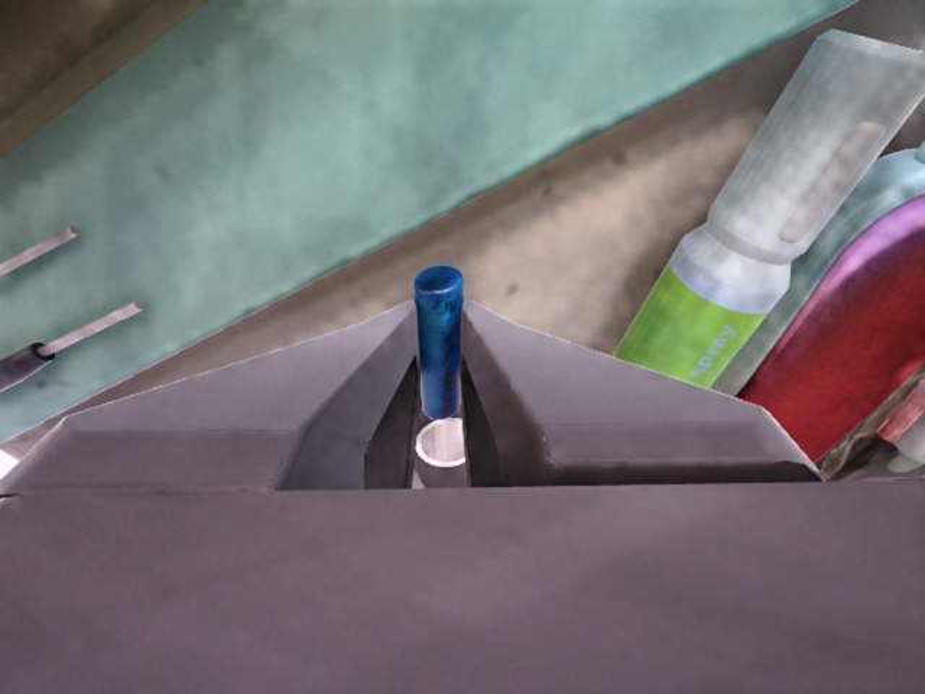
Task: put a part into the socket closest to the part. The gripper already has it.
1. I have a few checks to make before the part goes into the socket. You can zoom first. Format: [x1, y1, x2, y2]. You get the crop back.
[350, 230, 650, 530]
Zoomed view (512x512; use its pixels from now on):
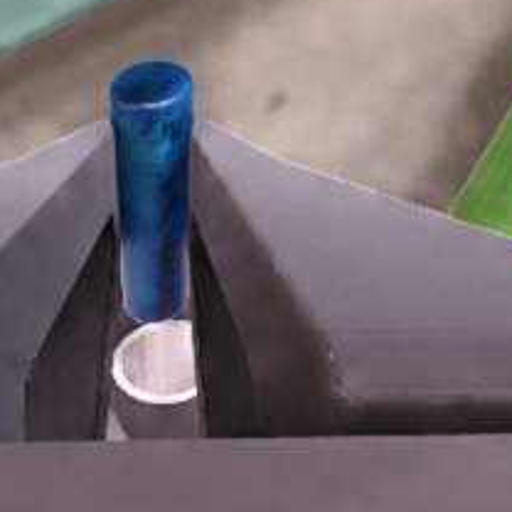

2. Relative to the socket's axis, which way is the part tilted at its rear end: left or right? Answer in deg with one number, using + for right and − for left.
0.0

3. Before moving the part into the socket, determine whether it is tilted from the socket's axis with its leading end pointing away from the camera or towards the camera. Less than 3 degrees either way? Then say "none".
Away

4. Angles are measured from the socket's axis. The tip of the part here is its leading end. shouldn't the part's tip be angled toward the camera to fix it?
yes
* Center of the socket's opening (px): (168, 359)
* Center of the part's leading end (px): (156, 300)
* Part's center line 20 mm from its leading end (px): (153, 213)
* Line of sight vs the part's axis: 37.7 degrees
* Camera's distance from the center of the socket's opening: 13.2 cm
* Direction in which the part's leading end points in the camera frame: [-0.01, 0.71, 0.70]
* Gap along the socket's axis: 14.1 mm
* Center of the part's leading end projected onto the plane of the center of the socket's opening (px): (158, 361)
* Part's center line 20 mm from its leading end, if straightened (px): (153, 198)
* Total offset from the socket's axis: 1.8 mm
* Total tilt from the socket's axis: 9.5 degrees
